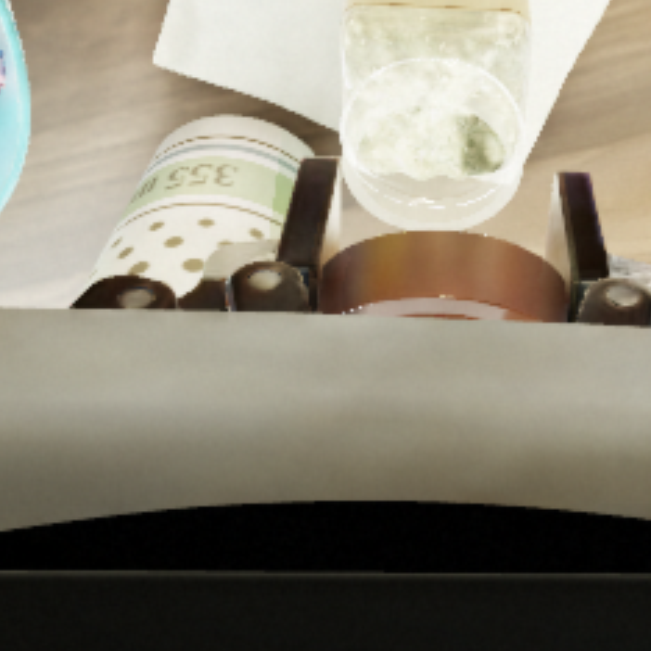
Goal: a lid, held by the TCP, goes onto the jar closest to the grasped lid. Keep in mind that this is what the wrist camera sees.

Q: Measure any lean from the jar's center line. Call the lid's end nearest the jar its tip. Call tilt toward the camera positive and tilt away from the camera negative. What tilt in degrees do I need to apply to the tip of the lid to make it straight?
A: -15°

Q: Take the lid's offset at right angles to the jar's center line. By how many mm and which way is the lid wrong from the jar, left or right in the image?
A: 2.6 mm right

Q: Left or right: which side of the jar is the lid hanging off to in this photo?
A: right

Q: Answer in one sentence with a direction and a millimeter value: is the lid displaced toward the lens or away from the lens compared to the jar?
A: It is displaced 4.3 mm toward the lens.

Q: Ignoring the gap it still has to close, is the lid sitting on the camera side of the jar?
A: Yes

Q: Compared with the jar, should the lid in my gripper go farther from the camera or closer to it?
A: It should go farther from the camera.
